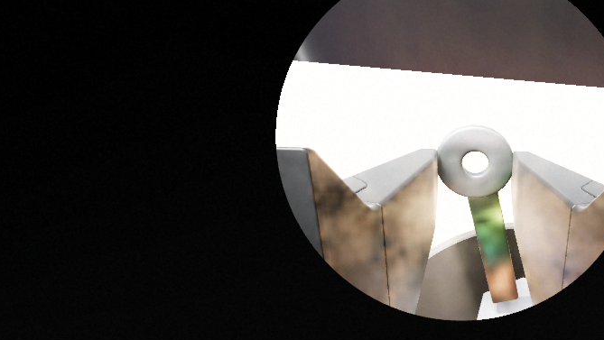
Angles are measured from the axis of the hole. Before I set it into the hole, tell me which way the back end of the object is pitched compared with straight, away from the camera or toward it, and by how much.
Toward the camera by 3°
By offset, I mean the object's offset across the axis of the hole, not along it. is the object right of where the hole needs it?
no
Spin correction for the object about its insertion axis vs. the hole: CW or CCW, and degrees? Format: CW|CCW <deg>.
CW 10
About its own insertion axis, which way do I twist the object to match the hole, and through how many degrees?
Clockwise, through 10 degrees.
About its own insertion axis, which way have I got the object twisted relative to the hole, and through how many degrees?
Counterclockwise, through 10 degrees.
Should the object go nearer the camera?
Yes
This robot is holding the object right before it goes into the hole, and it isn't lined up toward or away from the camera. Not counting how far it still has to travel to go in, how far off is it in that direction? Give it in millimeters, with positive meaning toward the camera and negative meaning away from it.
-2.4 mm
